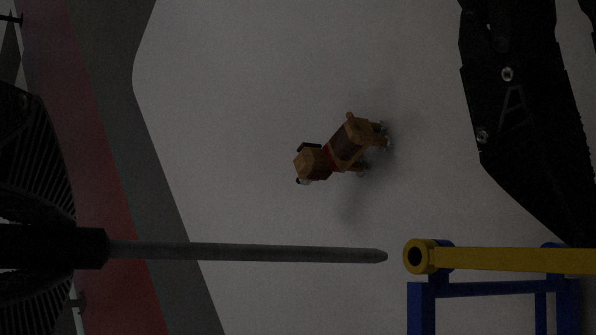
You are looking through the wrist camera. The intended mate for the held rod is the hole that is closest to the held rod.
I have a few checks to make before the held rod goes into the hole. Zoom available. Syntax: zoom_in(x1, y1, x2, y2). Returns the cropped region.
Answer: zoom_in(320, 200, 440, 320)
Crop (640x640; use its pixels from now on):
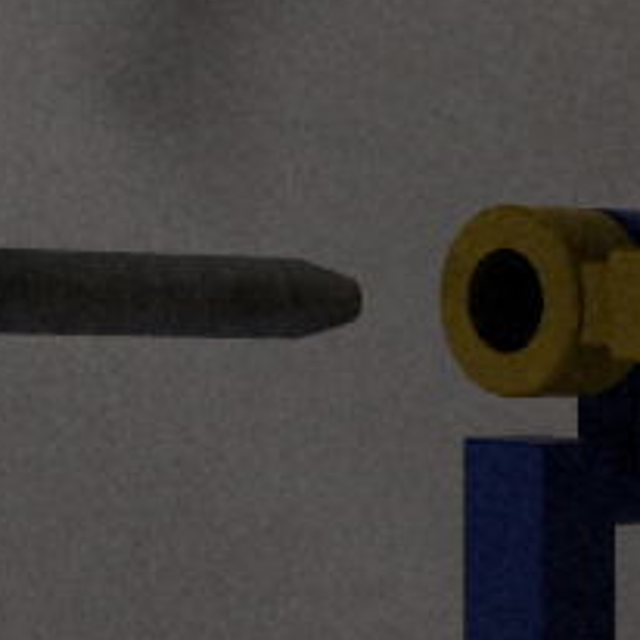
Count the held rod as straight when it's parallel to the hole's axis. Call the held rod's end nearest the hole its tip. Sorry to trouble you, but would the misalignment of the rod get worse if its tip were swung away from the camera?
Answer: No
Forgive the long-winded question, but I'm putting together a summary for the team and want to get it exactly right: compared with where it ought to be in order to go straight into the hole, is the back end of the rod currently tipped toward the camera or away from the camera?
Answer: Away
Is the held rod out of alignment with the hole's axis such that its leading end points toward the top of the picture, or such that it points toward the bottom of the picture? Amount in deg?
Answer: down, 1°
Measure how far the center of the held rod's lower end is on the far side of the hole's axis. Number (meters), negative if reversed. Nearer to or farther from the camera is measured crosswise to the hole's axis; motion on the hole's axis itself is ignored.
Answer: 0.010
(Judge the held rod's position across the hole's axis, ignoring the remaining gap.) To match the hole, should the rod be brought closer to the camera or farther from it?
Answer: Closer
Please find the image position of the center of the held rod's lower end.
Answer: [347, 300]
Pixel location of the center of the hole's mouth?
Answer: [504, 300]
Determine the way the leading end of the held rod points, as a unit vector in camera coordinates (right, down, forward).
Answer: [0.86, 0.09, 0.50]
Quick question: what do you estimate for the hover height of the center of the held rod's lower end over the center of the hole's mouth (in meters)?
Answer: 0.006 m
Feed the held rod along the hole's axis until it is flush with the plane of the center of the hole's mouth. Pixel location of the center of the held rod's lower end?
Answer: [408, 300]
